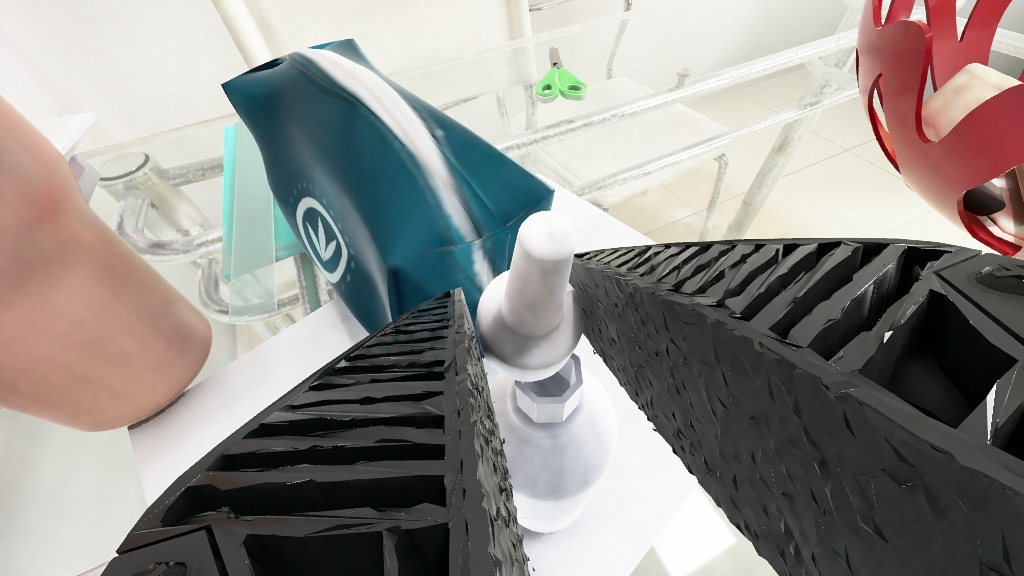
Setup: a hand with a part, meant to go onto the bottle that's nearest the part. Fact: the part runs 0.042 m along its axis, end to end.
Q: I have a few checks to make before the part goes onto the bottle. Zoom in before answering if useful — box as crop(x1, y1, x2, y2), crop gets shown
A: crop(360, 60, 860, 560)
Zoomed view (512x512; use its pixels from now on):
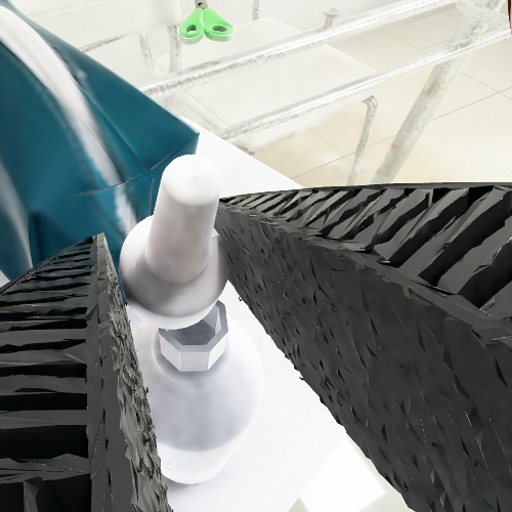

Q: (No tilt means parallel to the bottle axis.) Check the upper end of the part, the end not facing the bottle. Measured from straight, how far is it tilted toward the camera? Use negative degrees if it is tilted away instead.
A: 16°

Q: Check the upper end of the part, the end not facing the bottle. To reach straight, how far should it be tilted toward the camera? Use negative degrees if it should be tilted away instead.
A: -16°

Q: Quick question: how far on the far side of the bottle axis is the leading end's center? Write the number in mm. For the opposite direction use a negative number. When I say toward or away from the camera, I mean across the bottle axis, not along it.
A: +5.7

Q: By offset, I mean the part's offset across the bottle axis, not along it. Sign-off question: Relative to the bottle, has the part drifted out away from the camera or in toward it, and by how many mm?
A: Out away from the camera, 5.7 mm
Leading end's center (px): (170,280)
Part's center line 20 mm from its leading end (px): (177,248)
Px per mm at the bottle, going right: 5.0
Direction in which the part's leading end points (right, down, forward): [-0.02, 0.36, 0.93]
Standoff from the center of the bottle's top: 5.3 mm
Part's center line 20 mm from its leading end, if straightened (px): (167,217)
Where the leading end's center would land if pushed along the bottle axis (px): (171,293)
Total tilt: 17°
